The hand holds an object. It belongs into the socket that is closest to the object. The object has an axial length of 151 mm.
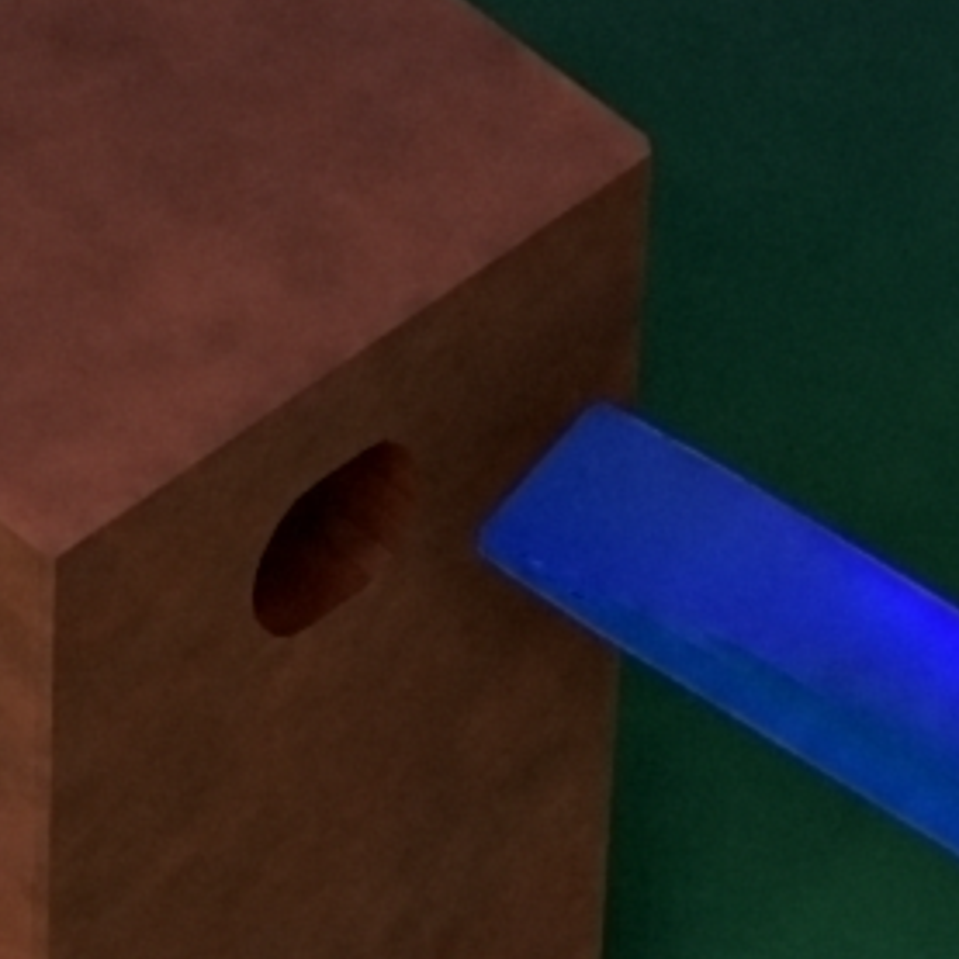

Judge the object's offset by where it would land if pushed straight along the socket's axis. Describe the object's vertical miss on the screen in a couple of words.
Too far up
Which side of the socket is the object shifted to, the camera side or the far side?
The camera side, 2.8 mm.
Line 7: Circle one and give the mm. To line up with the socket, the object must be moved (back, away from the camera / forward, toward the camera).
Back, away from the camera, 2.8 mm
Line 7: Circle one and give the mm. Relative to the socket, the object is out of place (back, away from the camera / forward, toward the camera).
Forward, toward the camera, 2.8 mm
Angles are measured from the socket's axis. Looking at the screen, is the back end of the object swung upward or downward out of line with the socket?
upward
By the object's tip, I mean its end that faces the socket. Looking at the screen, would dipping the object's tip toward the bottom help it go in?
No
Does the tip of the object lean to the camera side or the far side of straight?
It leans to the camera side, by 3°.
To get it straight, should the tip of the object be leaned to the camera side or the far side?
Lean it 3° to the far side.
